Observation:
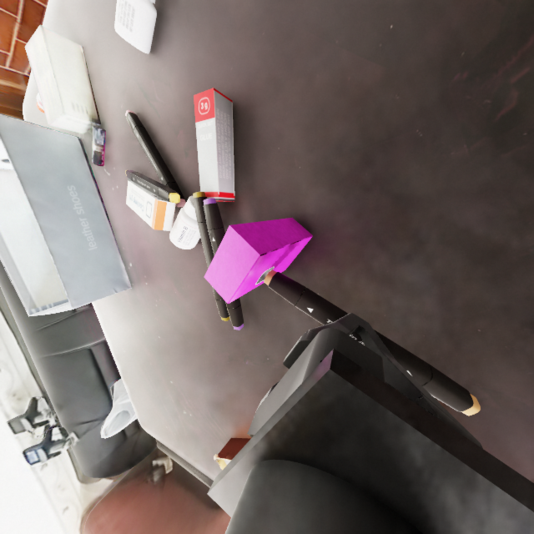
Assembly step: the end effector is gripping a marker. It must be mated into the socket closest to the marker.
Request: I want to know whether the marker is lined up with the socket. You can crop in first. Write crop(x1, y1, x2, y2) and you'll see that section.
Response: crop(220, 240, 320, 340)
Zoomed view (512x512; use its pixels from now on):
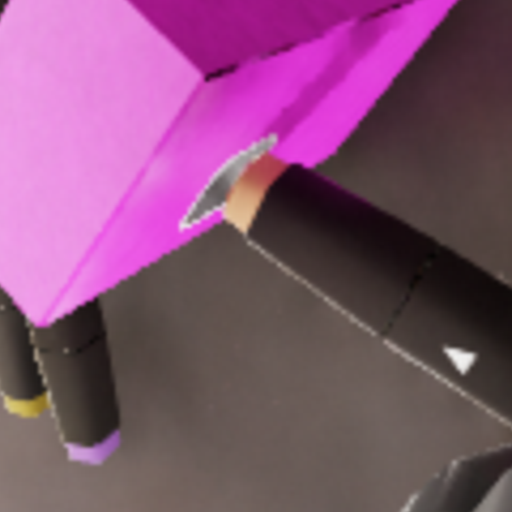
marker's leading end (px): (242, 181)
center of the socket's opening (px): (228, 182)
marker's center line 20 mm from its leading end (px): (352, 253)
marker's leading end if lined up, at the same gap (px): (236, 190)
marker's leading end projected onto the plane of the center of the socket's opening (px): (234, 173)
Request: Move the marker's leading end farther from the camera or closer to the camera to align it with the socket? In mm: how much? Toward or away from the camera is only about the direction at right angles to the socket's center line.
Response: Can't tell exactly from this view: probably between 1.0 mm closer and 13.0 mm farther. I'd look again from closer, or from another side.
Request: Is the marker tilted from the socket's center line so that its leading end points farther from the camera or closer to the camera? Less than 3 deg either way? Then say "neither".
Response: neither
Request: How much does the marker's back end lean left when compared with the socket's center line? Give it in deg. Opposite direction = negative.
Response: -12
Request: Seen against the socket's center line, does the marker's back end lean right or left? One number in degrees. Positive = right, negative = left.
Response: 12
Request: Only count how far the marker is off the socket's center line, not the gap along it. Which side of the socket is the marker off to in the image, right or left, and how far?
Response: Right, 1.6 mm
